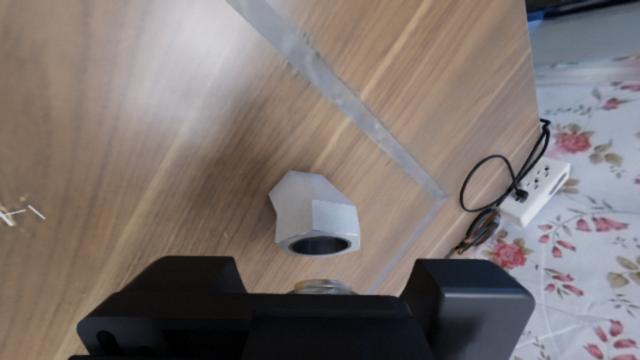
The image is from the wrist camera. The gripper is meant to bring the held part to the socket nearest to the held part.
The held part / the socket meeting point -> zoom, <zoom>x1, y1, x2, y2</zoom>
<zoom>260, 190, 370, 300</zoom>
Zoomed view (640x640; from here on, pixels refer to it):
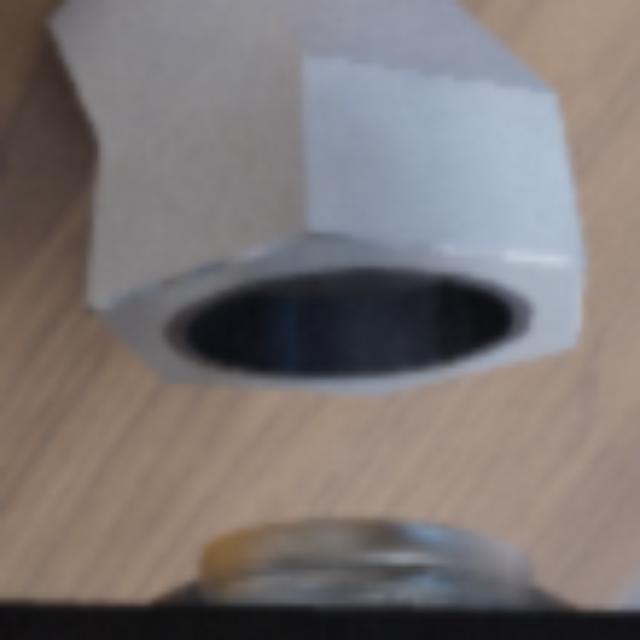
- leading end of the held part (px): (368, 559)
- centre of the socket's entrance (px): (350, 331)
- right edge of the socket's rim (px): (515, 322)
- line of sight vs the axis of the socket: 73.5 degrees
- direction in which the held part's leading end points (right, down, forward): [0.03, -0.76, 0.65]
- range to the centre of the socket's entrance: 16.5 cm
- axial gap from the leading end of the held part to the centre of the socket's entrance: 28.0 mm
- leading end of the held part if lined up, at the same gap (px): (362, 561)
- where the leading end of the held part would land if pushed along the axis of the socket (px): (355, 327)
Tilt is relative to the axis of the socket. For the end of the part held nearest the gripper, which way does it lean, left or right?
left
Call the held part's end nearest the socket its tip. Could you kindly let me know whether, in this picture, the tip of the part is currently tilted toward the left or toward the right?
The tip is tilted toward the right.
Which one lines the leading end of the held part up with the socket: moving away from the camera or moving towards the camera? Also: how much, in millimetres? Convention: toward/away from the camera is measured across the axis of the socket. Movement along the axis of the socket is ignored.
Unclear from this view: somewhere between 1.0 mm towards and 11.0 mm away. A closer look or another angle would help.
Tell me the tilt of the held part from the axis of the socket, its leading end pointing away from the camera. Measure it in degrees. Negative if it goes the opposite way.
+4.9
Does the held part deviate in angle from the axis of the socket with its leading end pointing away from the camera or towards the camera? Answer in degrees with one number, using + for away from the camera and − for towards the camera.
+4.9
